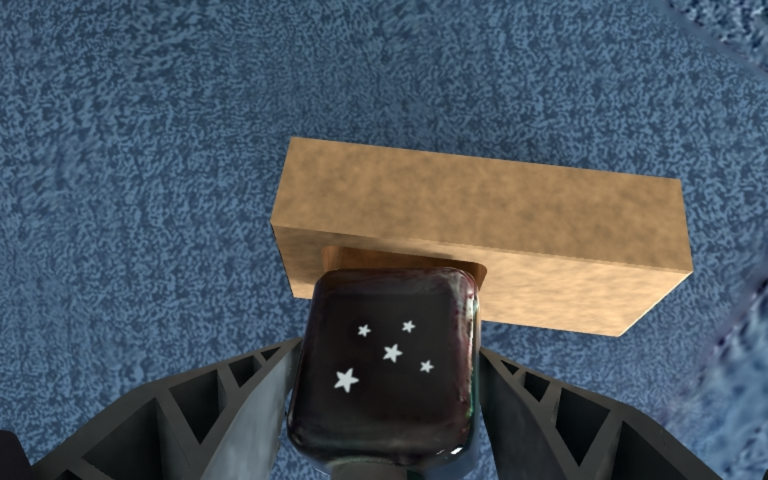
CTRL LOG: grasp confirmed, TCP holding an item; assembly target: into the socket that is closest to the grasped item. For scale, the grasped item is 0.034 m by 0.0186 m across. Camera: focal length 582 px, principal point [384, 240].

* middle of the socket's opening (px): [402, 274]
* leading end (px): [400, 290]
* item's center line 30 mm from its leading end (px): [384, 428]
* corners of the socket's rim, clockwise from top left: [319, 243], [490, 264], [475, 301], [326, 283]
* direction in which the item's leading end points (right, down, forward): [0.11, -0.81, 0.58]
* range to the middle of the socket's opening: 12.8 cm
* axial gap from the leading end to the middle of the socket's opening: 4 mm
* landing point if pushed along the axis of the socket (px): [402, 274]
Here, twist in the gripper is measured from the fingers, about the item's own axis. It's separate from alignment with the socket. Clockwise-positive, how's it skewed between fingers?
-12°
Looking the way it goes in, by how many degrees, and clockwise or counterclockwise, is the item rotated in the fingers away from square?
It's rotated 12° counterclockwise away from square.
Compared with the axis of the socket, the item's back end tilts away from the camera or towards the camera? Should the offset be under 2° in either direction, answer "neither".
towards
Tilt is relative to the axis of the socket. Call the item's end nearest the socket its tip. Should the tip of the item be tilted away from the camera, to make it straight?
No
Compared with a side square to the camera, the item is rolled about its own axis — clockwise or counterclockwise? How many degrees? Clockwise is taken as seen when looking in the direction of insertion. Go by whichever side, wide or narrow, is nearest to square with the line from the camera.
counterclockwise, 13°
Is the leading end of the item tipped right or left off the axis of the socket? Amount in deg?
0°
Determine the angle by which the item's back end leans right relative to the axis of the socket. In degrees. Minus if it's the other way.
0
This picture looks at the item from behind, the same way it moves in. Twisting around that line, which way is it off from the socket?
Counterclockwise.
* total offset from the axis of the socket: 0 mm
